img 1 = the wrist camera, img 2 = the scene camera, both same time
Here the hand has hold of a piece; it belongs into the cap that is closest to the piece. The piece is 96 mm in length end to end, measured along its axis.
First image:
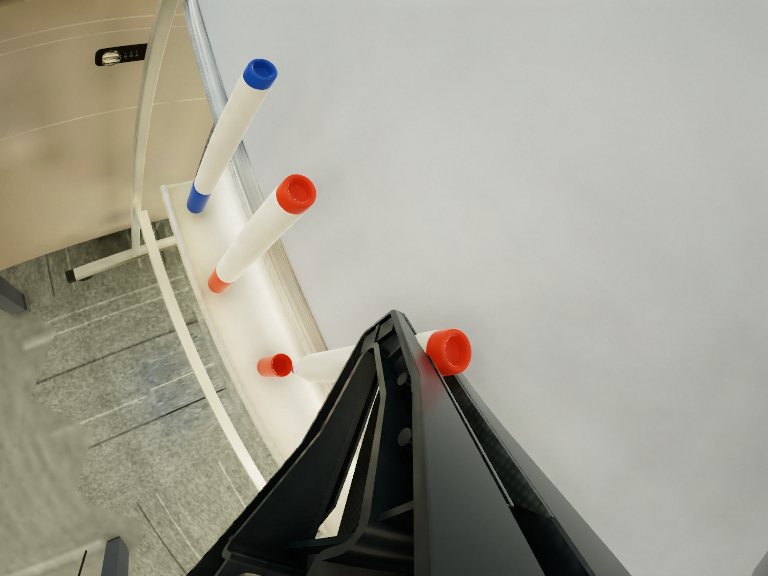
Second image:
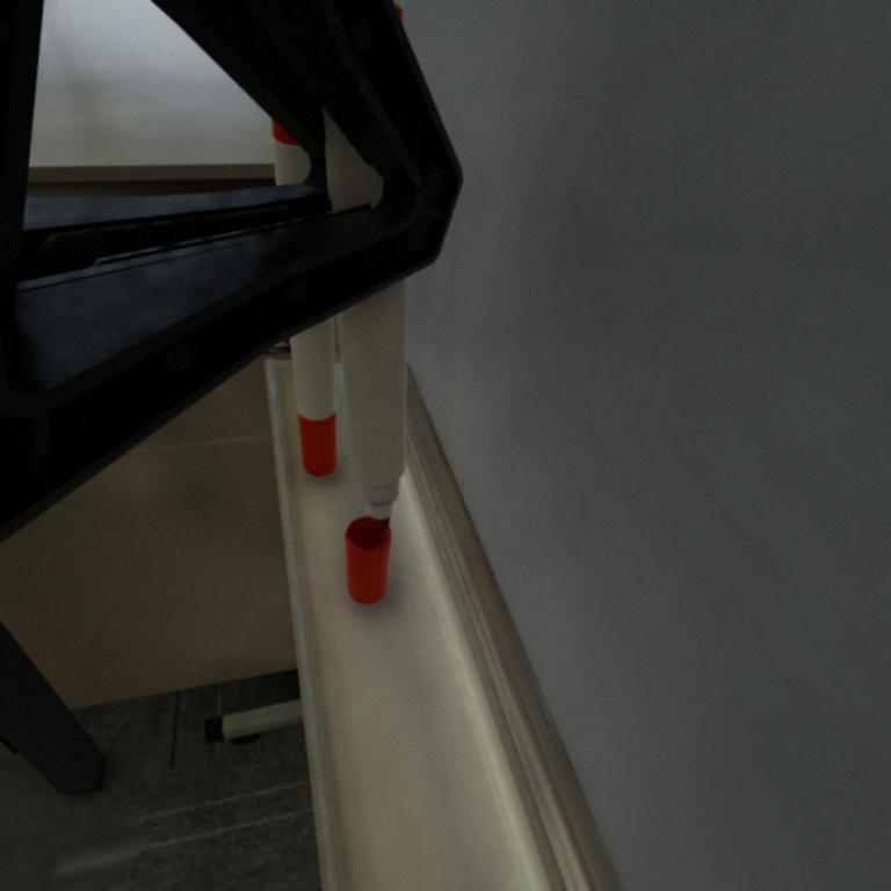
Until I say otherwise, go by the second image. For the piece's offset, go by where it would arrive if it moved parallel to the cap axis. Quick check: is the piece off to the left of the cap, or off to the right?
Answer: It's off to the right.
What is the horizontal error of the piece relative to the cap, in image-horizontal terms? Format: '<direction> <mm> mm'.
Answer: right 3.0 mm
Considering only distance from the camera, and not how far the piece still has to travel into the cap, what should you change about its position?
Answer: Move it farther from the camera
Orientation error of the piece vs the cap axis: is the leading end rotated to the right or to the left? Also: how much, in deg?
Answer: right, 1.2°
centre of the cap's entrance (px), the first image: (281, 365)
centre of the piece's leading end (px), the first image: (292, 369)
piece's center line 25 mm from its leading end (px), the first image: (316, 367)
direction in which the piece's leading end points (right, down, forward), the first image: [-0.58, 0.23, 0.78]
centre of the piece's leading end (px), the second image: (381, 532)
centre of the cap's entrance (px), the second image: (368, 533)
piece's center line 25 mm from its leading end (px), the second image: (378, 450)
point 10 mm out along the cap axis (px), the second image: (367, 503)
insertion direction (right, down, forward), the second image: [-0.07, 0.74, 0.67]
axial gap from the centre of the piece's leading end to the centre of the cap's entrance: 3.7 mm
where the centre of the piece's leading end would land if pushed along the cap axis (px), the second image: (381, 543)
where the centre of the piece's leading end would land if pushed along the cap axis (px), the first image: (289, 370)
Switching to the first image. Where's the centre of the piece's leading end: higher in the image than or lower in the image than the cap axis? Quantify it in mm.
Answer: lower, 2.5 mm
